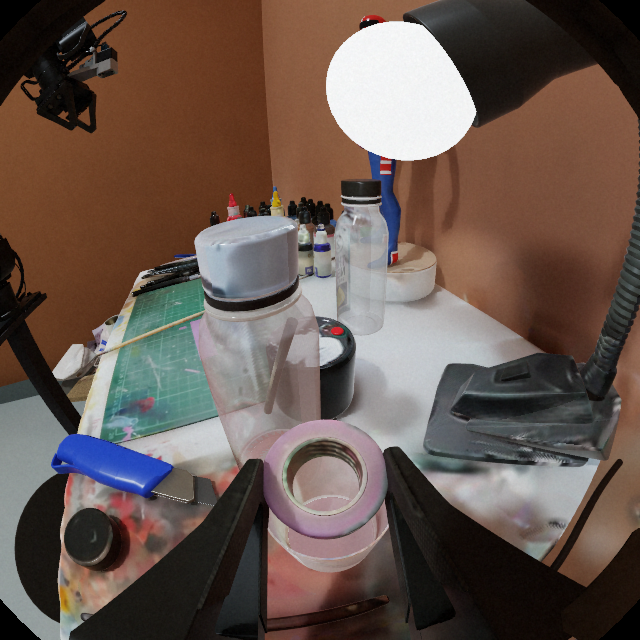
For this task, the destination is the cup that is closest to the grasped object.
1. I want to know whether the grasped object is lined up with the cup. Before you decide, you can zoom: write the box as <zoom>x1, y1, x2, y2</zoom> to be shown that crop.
<zoom>210, 360, 450, 600</zoom>
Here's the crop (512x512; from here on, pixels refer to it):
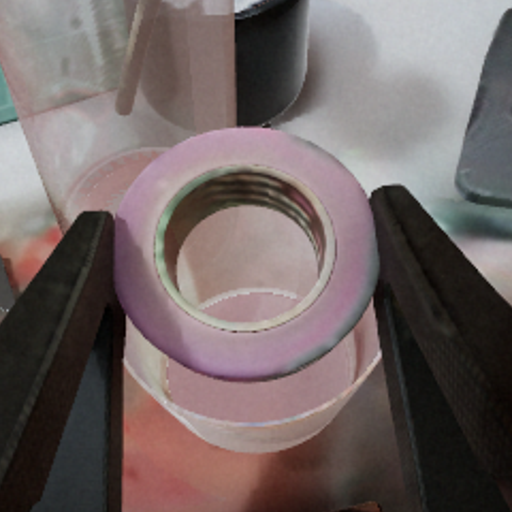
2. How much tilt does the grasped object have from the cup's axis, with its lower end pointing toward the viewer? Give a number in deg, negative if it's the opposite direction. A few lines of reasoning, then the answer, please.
If it were straight, the grasped object would be seen about 26° from end-on
It's seen about 13° from end-on
Its tail end leans 26 - 13 = 13° toward the viewer, so its lower end points away from the viewer
So: -13
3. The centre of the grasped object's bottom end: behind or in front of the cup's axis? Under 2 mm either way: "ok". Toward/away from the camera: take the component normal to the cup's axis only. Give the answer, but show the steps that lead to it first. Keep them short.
Lower end at x=247, y=269, cup at x=250, y=289
Gap along the axis ≈ 6.9 mm
Pushed straight in, it lands at x=248, y=284
Its miss has a component of 5.5 px away from the viewer
Scale that way ≈ 4.62 px/mm
Offset = 5.5 / 4.62 = 1.2 mm
So: ok
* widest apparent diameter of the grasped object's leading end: 237 px
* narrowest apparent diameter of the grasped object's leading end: 217 px
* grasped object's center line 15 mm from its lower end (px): x=245, y=248
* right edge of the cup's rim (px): x=392, y=272
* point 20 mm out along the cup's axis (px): x=247, y=241
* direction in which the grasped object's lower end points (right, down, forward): [0.04, 0.71, 0.70]
